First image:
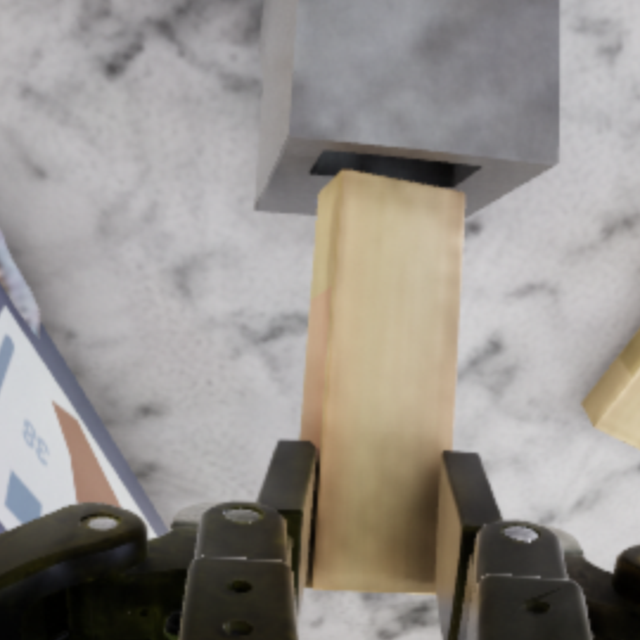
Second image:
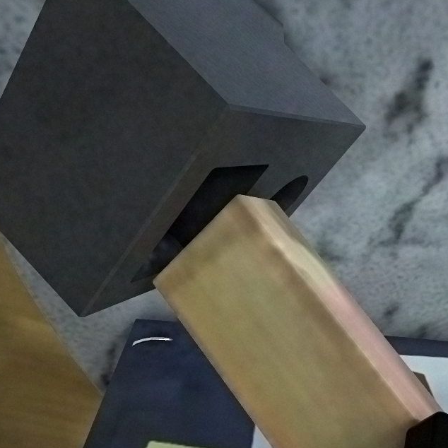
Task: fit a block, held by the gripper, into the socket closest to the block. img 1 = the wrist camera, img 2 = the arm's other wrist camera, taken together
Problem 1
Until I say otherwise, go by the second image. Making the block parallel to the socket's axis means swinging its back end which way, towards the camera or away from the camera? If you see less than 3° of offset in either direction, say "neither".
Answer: away
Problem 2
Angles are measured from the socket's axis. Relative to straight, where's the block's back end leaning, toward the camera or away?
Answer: It's leaning toward the camera.
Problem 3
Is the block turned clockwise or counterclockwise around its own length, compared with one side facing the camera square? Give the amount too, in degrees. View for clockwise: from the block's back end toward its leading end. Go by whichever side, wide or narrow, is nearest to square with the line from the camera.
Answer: 26.1° counterclockwise
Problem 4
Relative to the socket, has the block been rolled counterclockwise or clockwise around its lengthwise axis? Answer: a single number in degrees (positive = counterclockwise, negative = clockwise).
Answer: -8.2
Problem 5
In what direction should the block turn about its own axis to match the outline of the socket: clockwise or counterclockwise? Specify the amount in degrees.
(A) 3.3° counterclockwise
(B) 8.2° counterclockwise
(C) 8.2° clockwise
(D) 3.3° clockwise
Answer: B
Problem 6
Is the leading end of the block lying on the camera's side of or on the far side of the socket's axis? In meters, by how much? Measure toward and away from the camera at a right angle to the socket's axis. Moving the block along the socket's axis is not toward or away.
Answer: 0.0004 m to the camera's side
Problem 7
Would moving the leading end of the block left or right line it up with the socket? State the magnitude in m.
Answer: 0.0005 m right
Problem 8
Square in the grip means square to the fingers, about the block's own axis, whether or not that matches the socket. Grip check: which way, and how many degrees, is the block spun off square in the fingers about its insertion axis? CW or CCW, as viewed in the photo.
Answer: CW 18.3°
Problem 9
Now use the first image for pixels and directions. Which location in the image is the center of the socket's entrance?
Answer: (392, 169)
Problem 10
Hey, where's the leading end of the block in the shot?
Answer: (391, 191)
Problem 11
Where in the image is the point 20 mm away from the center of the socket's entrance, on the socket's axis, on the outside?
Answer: (388, 273)
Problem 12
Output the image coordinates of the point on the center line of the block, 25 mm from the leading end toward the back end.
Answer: (383, 319)
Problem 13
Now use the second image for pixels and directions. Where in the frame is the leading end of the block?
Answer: (215, 238)
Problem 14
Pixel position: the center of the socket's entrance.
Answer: (202, 221)
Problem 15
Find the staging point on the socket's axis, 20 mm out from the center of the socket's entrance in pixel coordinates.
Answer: (272, 295)
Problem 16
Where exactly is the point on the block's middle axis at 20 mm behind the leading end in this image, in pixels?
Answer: (276, 319)
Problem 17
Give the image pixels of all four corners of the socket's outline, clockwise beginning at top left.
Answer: (213, 167), (270, 164), (194, 260), (128, 283)
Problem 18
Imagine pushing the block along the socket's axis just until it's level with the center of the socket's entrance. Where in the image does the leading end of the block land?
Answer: (200, 222)
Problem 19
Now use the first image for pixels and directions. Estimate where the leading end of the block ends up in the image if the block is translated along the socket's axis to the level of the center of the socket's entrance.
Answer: (392, 169)
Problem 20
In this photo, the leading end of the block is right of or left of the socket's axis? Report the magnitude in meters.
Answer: 0.0001 m left
